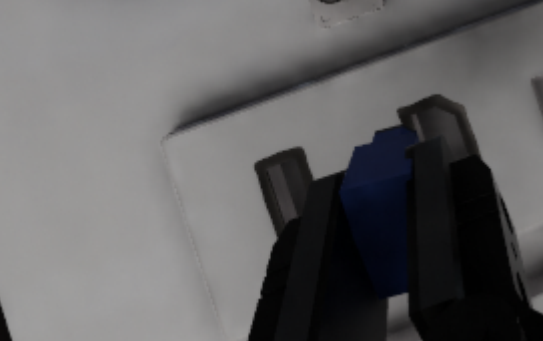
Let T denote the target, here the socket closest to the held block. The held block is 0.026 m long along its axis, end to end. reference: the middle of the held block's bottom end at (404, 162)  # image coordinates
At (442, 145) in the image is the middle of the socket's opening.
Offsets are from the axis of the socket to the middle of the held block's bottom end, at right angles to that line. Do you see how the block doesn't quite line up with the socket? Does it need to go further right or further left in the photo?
It needs to go further right.
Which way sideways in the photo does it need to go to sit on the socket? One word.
right
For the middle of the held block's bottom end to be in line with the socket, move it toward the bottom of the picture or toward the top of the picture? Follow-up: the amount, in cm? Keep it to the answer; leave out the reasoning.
down, 0.2 cm
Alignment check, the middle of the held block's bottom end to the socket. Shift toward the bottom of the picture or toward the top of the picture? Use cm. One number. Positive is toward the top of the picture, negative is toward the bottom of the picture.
-0.2
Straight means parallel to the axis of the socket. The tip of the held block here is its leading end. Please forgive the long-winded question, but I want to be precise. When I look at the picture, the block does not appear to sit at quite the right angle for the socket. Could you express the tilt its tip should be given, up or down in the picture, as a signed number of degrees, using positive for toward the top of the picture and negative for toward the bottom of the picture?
-12°
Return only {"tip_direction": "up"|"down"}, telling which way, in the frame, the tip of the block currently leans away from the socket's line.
{"tip_direction": "up"}
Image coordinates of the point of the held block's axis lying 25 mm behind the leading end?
(392, 233)
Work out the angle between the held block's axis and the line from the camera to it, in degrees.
27 degrees
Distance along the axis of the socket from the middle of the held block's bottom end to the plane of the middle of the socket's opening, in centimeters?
Unclear from nearly end-on: roughly 0.6 to 2.4 cm. A look from the side would help.
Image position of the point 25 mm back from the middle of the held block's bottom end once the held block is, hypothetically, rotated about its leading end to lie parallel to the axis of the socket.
(393, 204)
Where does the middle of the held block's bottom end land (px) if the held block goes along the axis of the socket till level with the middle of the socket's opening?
(411, 138)
